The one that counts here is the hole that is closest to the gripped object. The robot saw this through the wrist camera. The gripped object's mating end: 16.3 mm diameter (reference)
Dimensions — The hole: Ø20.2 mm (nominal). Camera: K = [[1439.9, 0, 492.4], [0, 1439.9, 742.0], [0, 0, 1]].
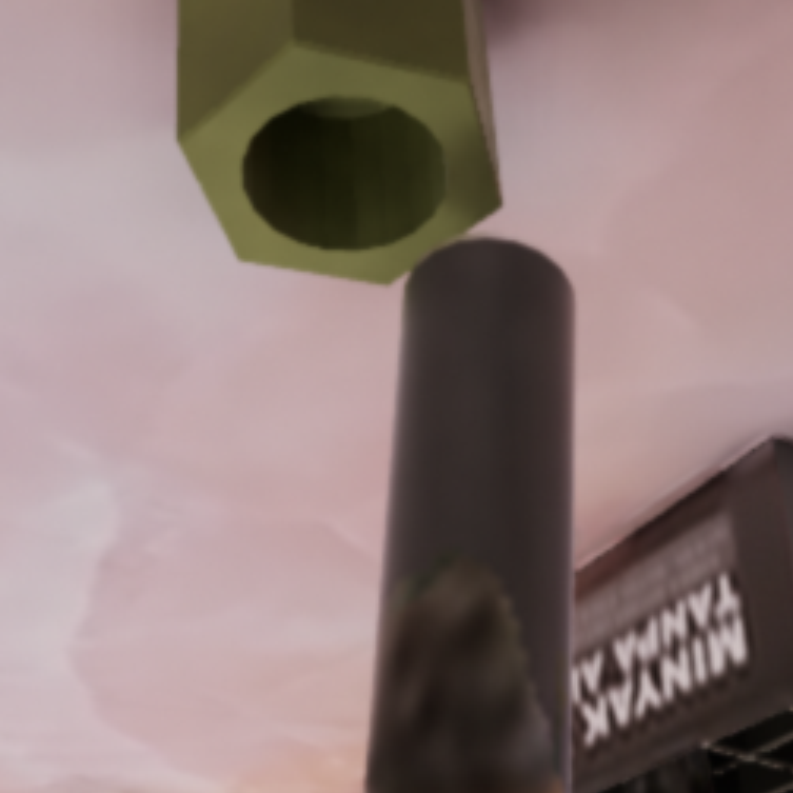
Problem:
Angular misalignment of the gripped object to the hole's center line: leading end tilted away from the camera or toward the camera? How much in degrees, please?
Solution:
Away, 2°
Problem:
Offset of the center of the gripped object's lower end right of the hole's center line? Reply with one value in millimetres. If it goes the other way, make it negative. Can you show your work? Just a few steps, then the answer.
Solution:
Leading end at (490, 291), hole at (346, 178)
Gap along the axis ≈ 15.9 mm
Pushed straight in, it lands at (477, 162)
Its miss has a component of 132.6 px right
Scale that way ≈ 10.15 px/mm
Offset = 132.6 / 10.15 = 13.1 mm
=> 13.1
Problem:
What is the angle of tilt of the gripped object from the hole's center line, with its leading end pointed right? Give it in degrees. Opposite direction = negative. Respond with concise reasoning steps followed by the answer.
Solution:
Leading end at (490, 291)
50 mm back along its center line: (465, 780)
If it were straight, that would be at (537, 786)
The difference has a component of 72.0 px left
At about 12.47 px/mm, that's 72.0 / 12.47 = 5.8 mm
Its back end leans asin(5.8 / 50) = 7° that way, so its leading end points right
=> 7
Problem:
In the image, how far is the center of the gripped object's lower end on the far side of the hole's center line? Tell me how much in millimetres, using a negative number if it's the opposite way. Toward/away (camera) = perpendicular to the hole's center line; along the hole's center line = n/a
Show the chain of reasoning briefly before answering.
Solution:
Leading end at (490, 291), hole at (346, 178)
Gap along the axis ≈ 15.9 mm
Pushed straight in, it lands at (477, 162)
Its miss has a component of 8.4 px toward the camera
Scale that way ≈ 7.66 px/mm
Offset = 8.4 / 7.66 = 1.1 mm
=> -1.1
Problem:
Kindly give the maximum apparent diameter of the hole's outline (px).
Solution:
208 px
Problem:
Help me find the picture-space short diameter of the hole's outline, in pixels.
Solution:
154 px
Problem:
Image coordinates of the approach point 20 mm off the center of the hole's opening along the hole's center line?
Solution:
(354, 343)
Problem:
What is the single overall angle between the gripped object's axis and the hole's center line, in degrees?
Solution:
7°
